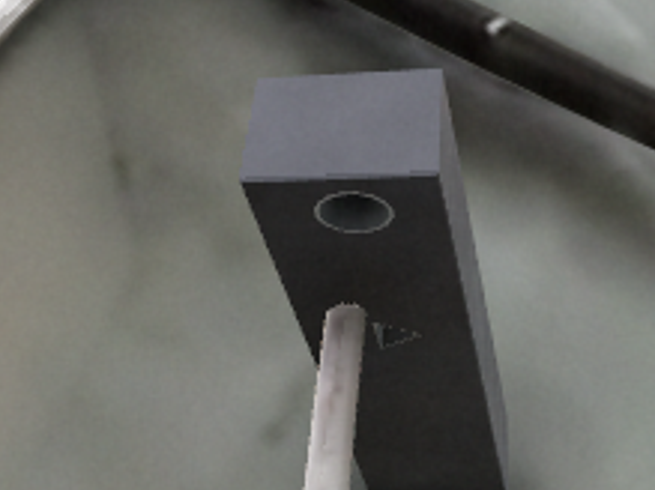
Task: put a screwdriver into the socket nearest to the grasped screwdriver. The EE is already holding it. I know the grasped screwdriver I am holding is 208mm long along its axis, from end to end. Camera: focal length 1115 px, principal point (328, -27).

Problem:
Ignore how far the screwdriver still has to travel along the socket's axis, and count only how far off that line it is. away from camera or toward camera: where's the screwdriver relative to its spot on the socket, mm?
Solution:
away from camera, 9.6 mm
